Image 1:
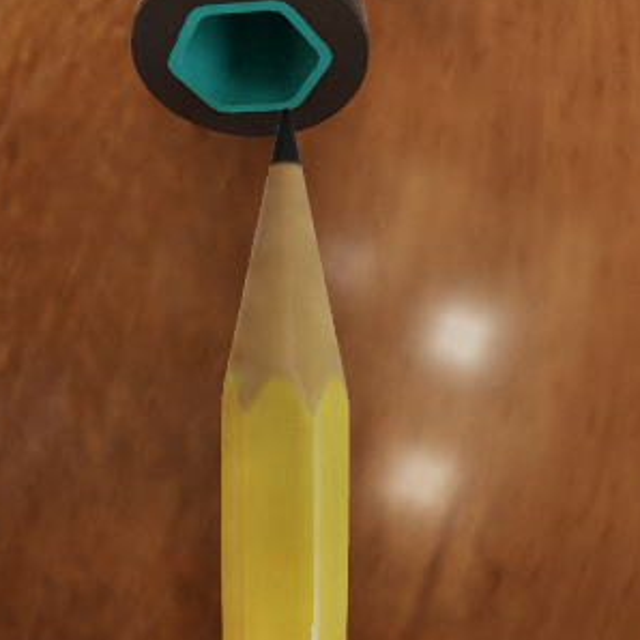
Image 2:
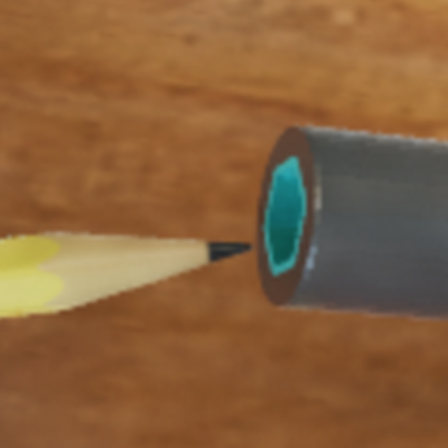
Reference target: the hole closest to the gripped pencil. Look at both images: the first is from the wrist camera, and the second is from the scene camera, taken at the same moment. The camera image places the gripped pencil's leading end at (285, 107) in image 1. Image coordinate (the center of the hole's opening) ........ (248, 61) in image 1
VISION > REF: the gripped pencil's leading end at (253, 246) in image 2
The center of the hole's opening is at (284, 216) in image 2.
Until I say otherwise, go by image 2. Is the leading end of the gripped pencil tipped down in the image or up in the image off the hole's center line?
Up

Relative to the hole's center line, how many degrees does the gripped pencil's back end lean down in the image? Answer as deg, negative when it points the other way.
13

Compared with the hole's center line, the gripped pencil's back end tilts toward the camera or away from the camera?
Away

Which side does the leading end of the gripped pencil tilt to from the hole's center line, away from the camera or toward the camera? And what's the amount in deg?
Toward, 16 deg

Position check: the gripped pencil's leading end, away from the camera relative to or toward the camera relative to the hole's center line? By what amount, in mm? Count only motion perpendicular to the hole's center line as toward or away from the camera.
Toward, 0.4 mm
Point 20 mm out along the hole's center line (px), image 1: (223, 337)
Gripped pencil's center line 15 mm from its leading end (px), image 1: (284, 327)
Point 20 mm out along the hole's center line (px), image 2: (78, 196)
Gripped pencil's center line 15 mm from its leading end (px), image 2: (95, 266)
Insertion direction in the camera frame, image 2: [0.97, 0.09, 0.23]
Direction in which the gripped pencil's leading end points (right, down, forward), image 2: [0.99, -0.13, -0.04]
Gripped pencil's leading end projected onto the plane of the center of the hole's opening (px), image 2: (282, 249)
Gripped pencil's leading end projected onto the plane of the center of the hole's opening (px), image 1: (286, 78)
